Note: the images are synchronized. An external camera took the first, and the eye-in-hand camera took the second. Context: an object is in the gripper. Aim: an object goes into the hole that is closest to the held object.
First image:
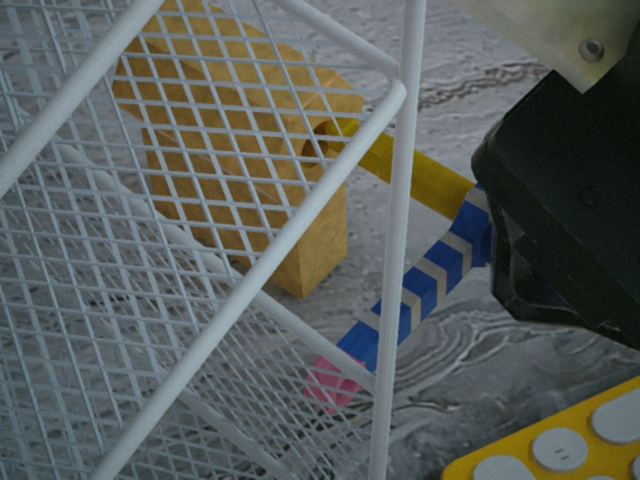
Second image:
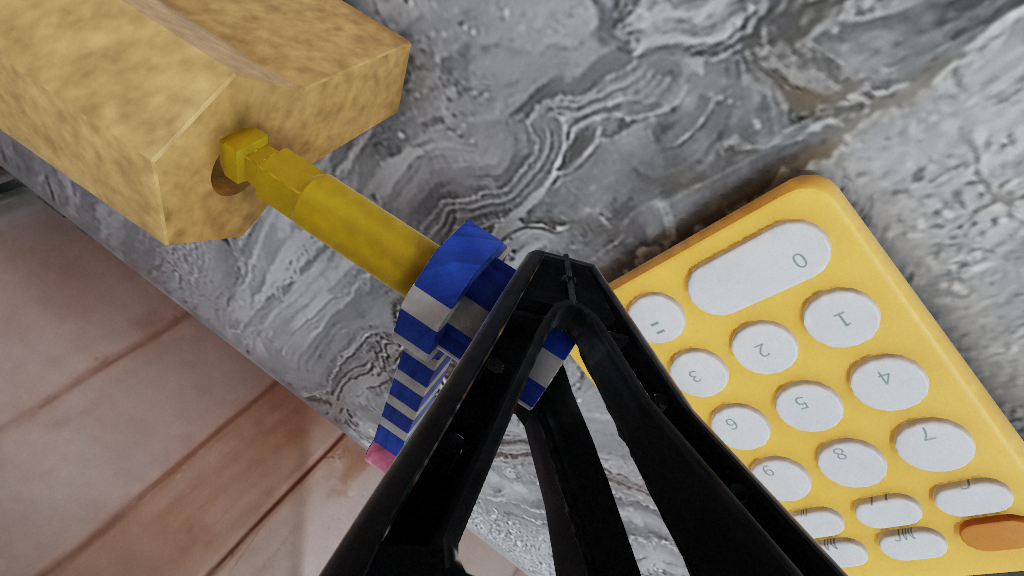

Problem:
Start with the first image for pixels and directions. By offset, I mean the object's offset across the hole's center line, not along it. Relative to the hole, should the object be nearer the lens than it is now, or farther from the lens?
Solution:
Nearer
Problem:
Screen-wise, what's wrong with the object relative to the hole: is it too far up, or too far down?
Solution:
It's too far up on the screen.
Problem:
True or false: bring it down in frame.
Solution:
True
